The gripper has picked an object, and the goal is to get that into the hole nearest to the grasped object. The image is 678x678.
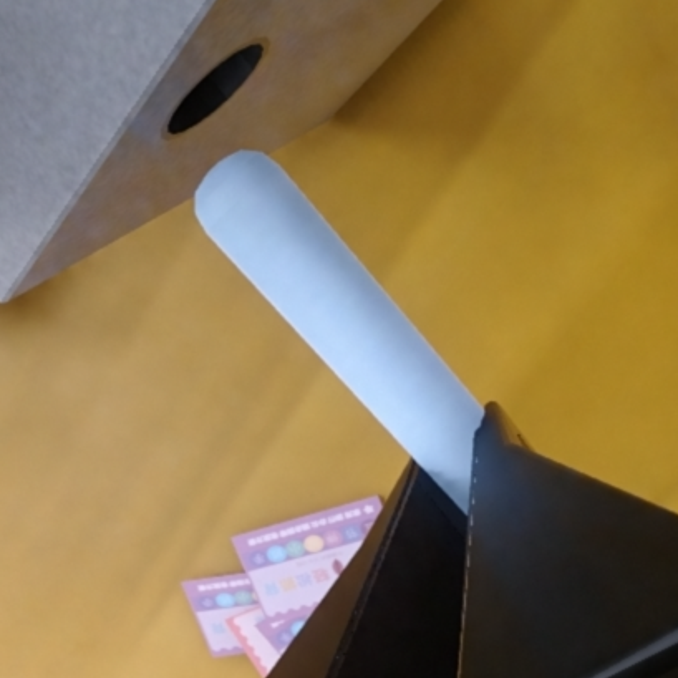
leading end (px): (215,167)
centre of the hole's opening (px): (215,90)
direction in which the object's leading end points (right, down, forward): [-0.62, -0.69, -0.37]
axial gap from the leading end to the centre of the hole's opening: 6.5 mm
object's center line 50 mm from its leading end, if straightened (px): (449,437)

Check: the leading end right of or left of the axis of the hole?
left

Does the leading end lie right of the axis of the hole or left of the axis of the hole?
left

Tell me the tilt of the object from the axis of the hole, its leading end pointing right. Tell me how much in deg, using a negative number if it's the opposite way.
0

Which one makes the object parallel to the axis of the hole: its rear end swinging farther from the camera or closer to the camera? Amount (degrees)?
closer, 4°

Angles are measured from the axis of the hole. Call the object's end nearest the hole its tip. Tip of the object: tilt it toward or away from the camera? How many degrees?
Away, 4°
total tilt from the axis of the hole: 4°
